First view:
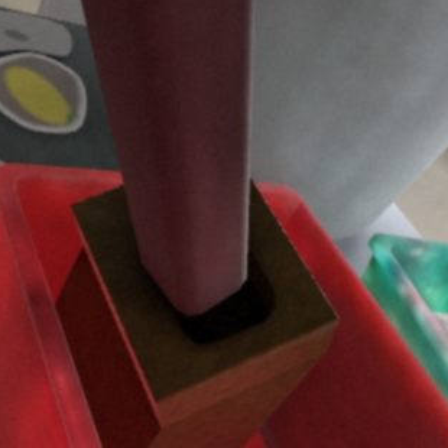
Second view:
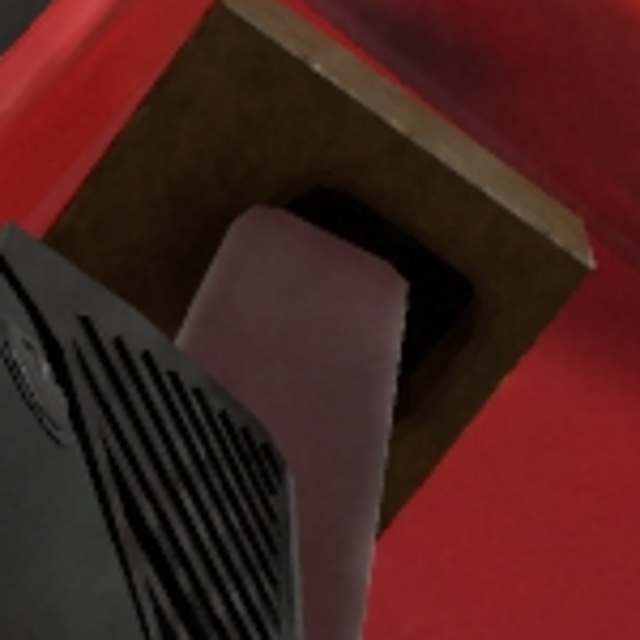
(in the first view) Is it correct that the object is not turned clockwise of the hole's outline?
Yes
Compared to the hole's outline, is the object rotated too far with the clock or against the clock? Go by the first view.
against
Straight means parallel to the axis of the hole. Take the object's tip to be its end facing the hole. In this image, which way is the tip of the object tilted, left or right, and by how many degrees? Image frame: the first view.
Right, 1.8 degrees
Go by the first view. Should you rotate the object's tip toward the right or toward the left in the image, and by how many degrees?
Toward the left, 1.8°
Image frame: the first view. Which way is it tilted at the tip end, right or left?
right
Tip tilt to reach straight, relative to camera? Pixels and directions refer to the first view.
1.5° away from the camera.
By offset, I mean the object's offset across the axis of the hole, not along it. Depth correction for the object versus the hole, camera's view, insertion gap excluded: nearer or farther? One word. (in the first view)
nearer
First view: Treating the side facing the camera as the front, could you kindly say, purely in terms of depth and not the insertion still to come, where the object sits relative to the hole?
Behind it
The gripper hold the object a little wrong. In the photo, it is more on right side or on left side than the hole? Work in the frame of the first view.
Left side
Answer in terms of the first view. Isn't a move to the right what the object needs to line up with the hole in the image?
Yes
